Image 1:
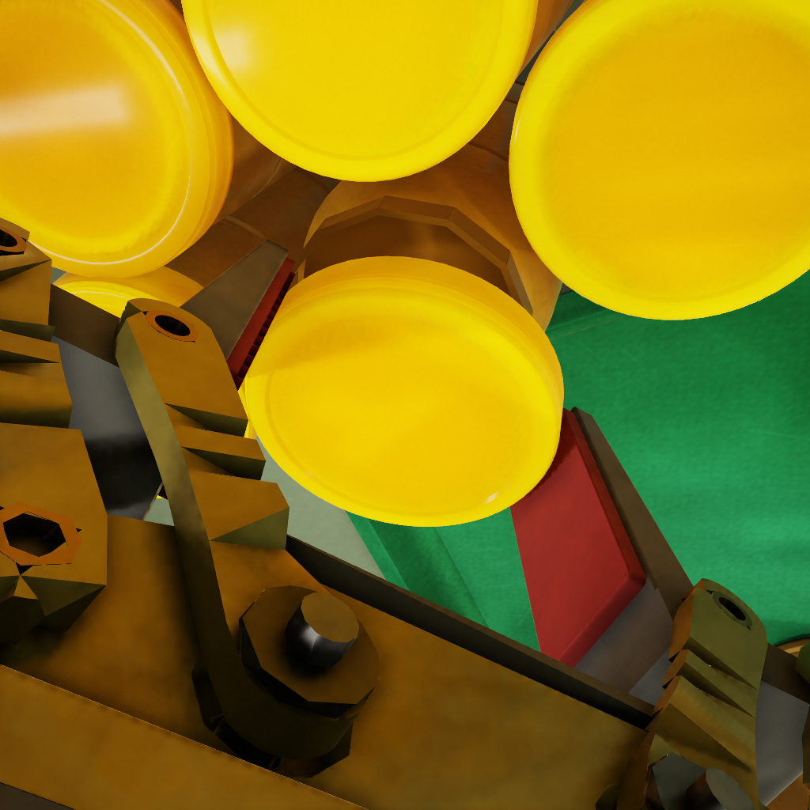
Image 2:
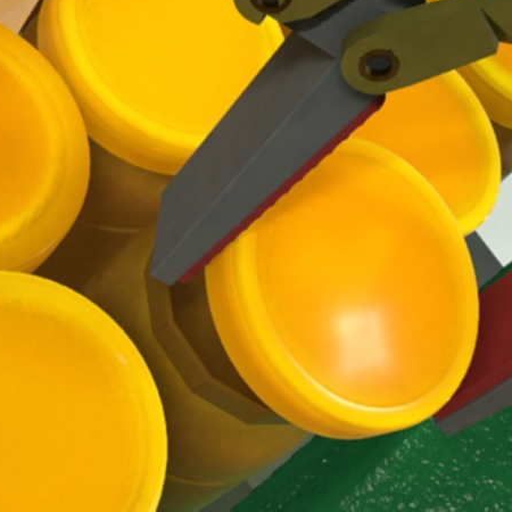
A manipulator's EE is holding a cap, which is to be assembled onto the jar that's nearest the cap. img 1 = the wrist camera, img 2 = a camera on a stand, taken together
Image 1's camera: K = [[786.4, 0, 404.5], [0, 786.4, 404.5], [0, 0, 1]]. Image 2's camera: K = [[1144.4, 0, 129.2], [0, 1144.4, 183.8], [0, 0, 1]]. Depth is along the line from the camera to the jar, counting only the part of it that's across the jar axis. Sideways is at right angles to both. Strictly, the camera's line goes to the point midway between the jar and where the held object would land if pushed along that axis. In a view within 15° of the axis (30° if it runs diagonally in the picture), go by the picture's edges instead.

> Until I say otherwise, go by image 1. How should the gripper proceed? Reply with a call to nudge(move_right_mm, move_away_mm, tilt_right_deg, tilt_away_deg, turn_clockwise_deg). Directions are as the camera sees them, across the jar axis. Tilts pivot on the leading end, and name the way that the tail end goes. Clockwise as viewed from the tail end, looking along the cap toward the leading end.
nudge(-5.6, -2.6, -4, -7, 0)
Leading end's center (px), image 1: (407, 389)
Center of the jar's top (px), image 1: (400, 332)
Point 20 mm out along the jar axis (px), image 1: (377, 384)
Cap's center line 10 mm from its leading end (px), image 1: (397, 425)
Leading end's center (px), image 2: (332, 287)
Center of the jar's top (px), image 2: (272, 293)
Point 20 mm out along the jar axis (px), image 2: (325, 257)
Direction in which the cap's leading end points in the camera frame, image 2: [-0.46, 0.30, 0.83]
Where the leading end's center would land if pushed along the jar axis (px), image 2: (295, 312)
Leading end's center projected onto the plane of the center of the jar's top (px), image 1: (421, 353)
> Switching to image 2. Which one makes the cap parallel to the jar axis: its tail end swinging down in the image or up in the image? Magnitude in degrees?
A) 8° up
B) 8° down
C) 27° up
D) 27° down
A
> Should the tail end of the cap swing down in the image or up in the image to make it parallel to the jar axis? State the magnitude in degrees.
Up, 8°
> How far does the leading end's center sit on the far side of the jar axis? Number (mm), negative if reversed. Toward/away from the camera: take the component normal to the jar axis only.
2.3
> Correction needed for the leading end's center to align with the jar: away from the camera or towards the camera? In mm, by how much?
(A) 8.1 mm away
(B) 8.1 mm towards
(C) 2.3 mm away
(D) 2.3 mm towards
D
